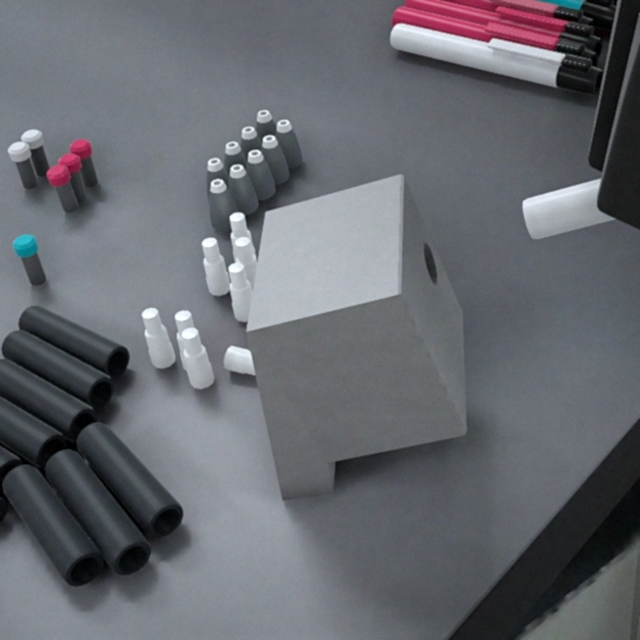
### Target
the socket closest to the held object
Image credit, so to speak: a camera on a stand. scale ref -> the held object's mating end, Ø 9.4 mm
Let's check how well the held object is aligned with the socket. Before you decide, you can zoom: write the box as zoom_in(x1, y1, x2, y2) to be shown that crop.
zoom_in(400, 100, 640, 340)
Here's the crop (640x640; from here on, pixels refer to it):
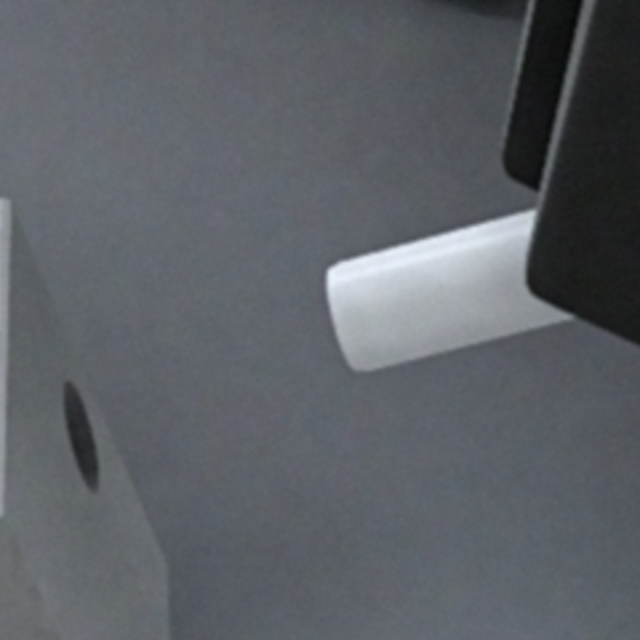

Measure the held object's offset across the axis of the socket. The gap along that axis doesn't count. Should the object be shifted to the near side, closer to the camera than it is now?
Yes

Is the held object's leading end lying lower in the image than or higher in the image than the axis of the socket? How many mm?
Higher, 4.2 mm

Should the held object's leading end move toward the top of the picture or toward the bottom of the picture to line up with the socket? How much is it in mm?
Down, 4.2 mm
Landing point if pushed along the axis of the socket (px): (85, 385)
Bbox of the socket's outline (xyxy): [63, 379, 99, 493]

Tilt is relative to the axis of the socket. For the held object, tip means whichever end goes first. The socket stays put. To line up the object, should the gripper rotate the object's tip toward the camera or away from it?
Rotate the tip 4.2° toward the camera.

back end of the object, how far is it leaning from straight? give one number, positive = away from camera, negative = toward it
-4.2°
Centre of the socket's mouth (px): (81, 436)
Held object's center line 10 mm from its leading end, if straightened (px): (458, 290)
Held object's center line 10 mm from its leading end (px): (457, 289)
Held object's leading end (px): (343, 319)
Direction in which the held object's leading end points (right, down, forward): [-0.90, 0.22, 0.38]
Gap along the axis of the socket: 23.2 mm
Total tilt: 4.2 deg
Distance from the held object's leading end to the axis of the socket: 8.3 mm
